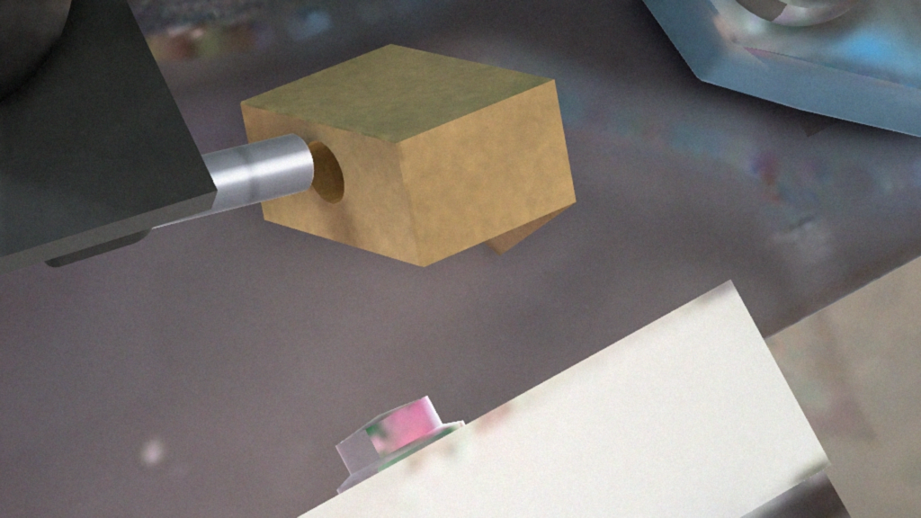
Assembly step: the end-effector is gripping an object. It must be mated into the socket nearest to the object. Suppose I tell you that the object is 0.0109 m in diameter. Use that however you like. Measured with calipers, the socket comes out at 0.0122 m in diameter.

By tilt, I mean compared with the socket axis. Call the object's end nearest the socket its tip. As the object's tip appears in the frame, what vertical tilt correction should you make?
Tip tilted up
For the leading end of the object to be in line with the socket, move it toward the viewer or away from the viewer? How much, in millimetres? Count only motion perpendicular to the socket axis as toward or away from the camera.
toward, 1.9 mm
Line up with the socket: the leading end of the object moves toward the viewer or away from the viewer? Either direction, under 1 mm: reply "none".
toward
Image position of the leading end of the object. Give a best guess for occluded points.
[300, 161]
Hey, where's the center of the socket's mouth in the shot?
[324, 172]
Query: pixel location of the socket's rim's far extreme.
[309, 178]
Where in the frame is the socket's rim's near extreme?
[340, 166]
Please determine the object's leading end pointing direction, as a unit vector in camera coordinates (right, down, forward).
[0.84, -0.22, 0.50]
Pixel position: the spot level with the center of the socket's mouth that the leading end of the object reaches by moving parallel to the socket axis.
[312, 156]
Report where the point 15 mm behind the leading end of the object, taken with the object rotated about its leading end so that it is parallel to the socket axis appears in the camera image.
[234, 188]
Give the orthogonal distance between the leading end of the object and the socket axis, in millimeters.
4.0 mm
